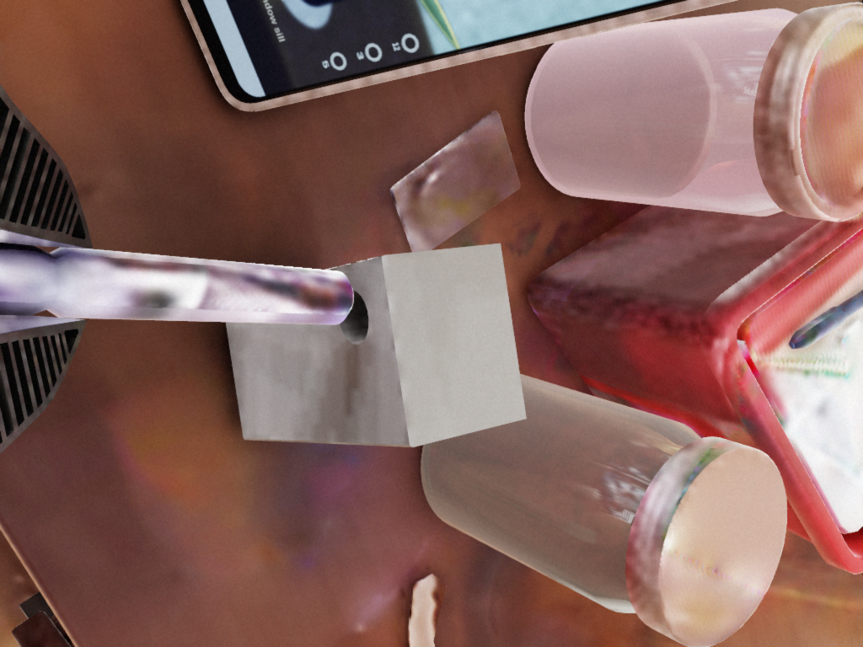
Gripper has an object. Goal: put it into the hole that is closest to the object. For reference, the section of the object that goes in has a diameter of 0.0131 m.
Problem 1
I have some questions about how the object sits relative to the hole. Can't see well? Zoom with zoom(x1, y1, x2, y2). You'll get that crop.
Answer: zoom(170, 180, 450, 460)
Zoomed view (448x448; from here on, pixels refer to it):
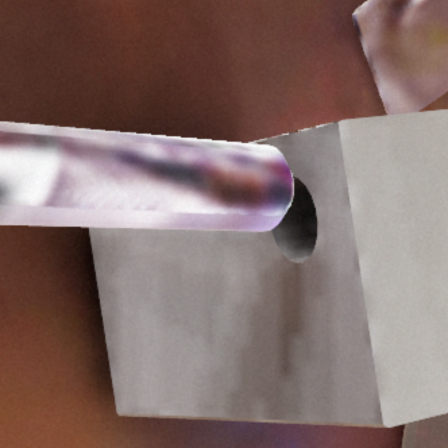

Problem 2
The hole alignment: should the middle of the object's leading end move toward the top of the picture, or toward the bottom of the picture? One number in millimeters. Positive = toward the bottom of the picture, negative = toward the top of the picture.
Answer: 4.9

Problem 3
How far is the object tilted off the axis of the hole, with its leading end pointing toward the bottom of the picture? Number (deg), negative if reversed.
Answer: 9

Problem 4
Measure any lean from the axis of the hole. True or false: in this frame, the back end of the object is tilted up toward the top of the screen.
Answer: True

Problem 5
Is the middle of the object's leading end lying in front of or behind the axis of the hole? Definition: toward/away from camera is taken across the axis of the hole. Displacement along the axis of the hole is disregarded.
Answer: in front

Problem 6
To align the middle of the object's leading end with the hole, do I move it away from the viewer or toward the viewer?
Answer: away

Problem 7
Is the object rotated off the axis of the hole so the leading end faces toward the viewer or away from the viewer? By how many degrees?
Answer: away, 4°

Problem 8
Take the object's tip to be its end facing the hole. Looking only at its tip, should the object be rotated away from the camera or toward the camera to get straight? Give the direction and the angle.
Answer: Toward the camera, 4°
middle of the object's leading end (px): (278, 189)
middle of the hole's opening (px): (293, 219)
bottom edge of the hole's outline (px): (299, 263)
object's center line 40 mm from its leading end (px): (36, 175)
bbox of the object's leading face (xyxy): [257, 152, 300, 225]
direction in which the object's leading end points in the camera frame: [0.76, 0.03, 0.65]
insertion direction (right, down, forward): [0.79, -0.13, 0.60]
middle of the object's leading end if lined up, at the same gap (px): (263, 223)
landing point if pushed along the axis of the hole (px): (308, 185)
